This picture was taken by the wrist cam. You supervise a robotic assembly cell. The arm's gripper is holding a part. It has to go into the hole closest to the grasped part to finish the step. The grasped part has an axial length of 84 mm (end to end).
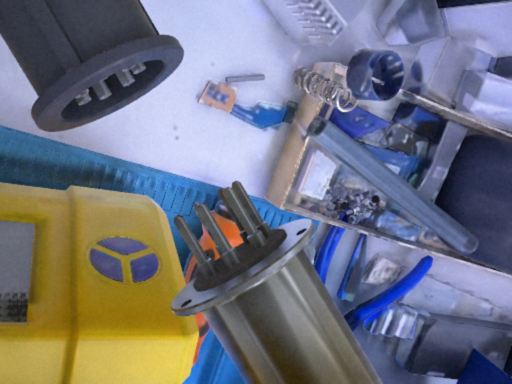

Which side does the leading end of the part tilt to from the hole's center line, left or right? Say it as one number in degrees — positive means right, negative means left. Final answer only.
-1
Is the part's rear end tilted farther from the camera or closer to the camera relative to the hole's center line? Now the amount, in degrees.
1 degree farther
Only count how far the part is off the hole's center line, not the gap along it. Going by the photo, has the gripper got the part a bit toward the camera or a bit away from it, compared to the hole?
A bit toward the camera, 8.8 mm.
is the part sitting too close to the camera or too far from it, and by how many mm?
too close to the camera, 8.8 mm
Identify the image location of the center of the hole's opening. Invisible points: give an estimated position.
(115,91)
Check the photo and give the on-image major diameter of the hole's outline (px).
115
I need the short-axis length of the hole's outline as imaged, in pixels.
29
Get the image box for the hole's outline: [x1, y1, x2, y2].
[61, 61, 165, 120]
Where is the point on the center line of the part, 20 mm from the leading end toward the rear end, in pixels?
(262,296)
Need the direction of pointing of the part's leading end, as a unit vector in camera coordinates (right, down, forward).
[-0.51, -0.86, -0.08]
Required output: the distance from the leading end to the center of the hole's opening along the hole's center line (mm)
25.4
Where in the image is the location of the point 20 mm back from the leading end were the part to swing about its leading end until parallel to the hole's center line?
(261,297)
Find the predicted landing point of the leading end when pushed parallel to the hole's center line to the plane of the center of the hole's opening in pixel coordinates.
(127,70)
